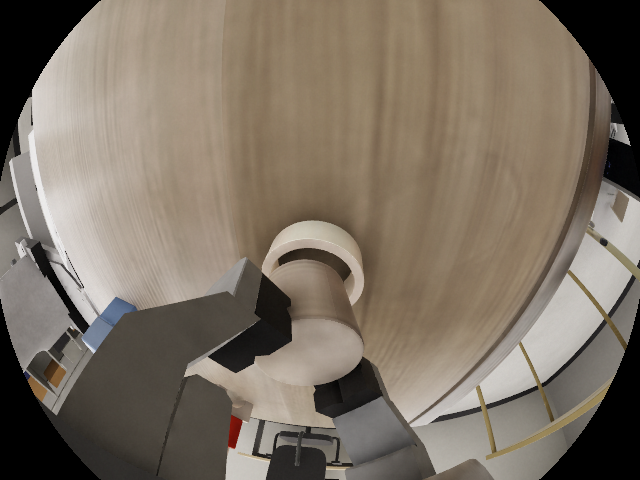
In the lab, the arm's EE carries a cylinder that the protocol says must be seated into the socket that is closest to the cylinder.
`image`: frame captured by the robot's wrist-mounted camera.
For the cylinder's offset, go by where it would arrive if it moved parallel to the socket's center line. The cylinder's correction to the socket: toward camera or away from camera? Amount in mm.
Away from camera, 0.8 mm.
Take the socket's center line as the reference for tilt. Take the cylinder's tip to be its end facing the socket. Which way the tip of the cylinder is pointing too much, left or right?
It points too much to the left.
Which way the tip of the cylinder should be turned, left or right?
It should be turned to the right.
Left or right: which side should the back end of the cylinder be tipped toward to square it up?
Left
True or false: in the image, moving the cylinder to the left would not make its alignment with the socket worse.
False
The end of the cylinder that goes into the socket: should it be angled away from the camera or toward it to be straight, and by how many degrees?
Toward the camera, 10°
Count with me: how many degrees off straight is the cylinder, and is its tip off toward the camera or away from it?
10 degrees, away from the camera.
